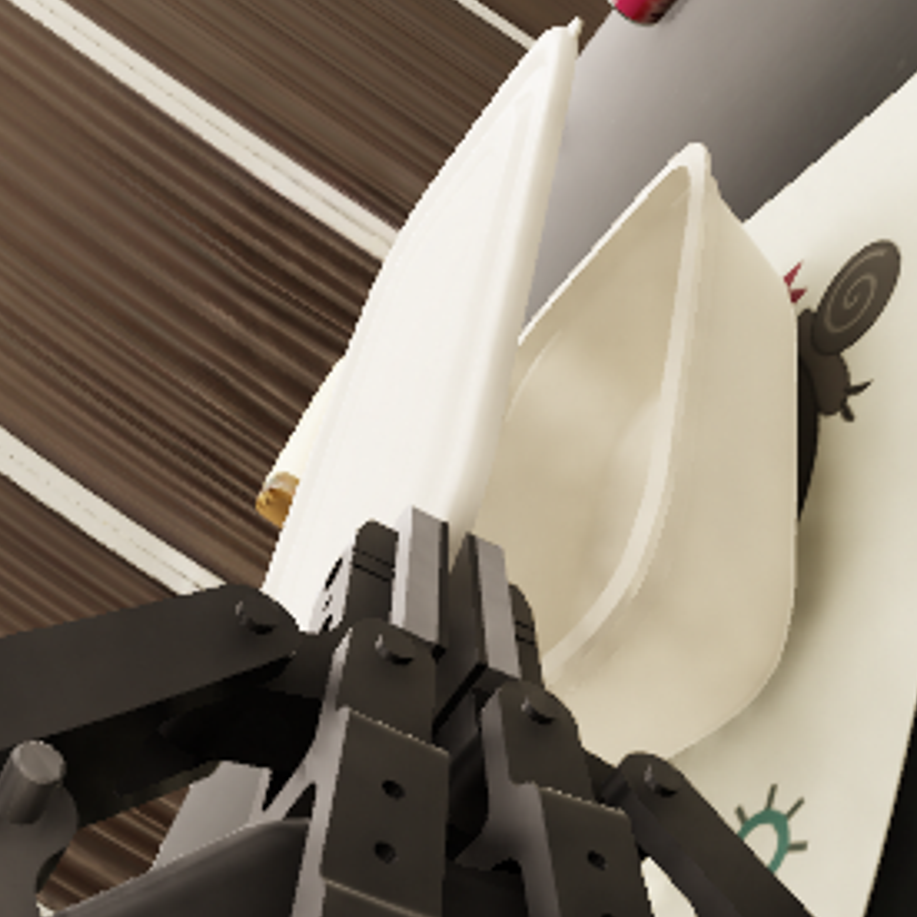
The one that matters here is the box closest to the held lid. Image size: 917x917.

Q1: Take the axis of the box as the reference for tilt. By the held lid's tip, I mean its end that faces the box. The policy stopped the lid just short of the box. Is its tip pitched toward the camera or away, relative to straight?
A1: Its tip is pitched away from the camera.

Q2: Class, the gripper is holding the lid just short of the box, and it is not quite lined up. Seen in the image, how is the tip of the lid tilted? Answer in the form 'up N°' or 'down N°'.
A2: up 6.4°

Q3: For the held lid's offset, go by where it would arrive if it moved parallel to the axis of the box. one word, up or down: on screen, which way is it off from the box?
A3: down
